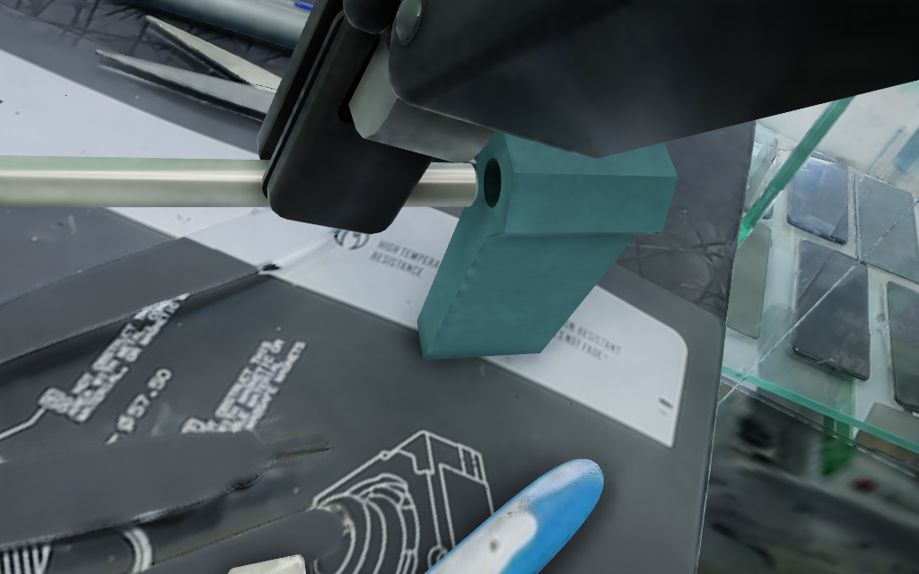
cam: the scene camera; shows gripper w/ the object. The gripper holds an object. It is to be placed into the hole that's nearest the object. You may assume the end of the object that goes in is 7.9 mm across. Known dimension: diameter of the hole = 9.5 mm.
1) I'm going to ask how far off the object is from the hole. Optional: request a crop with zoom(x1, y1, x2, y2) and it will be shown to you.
zoom(430, 100, 560, 230)
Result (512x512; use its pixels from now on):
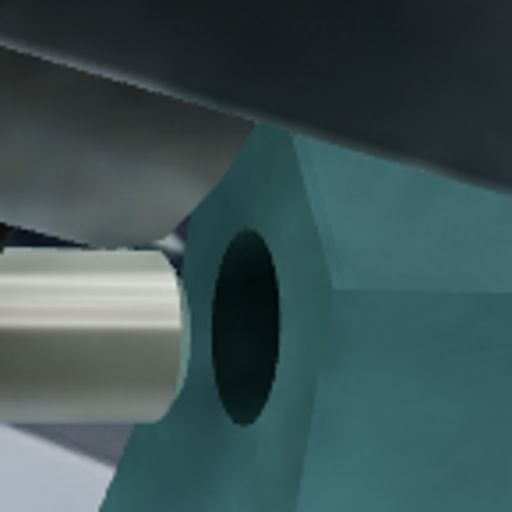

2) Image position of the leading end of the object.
[169, 336]

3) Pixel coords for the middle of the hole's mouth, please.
[244, 327]

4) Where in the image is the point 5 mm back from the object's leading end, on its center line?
[66, 335]

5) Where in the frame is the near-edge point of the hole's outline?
[280, 328]

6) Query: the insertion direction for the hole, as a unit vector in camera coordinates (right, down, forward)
[0.95, -0.03, 0.31]

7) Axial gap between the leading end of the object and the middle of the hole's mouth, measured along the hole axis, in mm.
5.1 mm

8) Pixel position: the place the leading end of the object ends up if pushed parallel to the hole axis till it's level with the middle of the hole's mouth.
[271, 338]

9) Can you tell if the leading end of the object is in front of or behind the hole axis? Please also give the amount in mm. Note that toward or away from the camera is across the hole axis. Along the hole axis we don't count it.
3.6 mm in front

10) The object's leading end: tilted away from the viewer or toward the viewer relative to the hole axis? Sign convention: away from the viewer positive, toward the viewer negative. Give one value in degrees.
0
